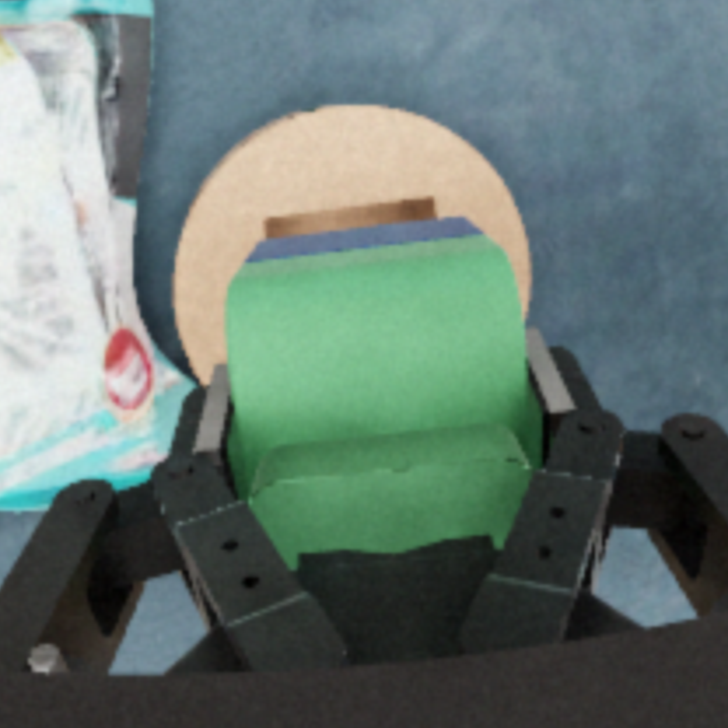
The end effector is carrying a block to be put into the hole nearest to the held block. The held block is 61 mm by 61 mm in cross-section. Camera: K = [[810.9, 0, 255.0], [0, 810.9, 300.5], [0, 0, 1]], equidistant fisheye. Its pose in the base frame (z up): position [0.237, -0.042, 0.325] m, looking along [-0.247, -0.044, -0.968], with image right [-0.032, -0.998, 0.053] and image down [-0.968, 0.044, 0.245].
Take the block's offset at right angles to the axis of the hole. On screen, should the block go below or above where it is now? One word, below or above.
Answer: below
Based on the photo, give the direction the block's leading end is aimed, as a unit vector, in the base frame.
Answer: [-0.03, -0.16, -0.99]
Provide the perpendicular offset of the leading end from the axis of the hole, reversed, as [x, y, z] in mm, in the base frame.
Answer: [-4.6, -7.2, 0.0]
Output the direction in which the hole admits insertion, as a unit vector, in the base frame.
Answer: [0.00, 0.00, -1.00]
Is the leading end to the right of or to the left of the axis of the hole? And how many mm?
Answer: left, 7 mm
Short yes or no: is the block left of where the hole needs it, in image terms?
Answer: Yes
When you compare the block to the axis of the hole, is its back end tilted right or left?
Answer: left
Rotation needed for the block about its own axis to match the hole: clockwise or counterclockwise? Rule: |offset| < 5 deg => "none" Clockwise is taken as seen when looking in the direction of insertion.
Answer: none
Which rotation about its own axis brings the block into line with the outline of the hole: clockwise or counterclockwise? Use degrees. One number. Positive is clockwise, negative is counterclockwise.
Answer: 1
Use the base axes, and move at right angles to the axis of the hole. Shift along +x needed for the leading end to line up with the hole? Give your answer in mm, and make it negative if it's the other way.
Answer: -5
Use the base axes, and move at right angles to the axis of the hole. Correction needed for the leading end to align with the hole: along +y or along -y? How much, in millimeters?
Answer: -y, 7 mm
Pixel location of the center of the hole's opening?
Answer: [359, 291]
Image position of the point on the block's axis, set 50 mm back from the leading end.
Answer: [379, 382]
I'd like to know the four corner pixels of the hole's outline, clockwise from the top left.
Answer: [262, 218], [434, 196], [447, 359], [284, 384]
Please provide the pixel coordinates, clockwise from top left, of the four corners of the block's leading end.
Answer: [257, 239], [465, 214], [482, 413], [285, 434]
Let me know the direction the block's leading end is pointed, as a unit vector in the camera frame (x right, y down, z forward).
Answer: [0.11, -0.22, 0.97]
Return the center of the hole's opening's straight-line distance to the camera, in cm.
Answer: 30.4 cm
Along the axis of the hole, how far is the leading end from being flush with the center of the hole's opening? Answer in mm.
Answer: Hard to tell from this far: about 44 to 75 mm. A closer look would help.
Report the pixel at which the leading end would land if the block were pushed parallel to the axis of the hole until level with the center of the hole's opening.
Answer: [340, 280]
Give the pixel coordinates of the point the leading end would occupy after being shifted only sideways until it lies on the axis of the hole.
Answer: [397, 342]
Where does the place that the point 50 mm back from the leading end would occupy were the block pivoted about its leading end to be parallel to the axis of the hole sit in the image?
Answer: [413, 387]
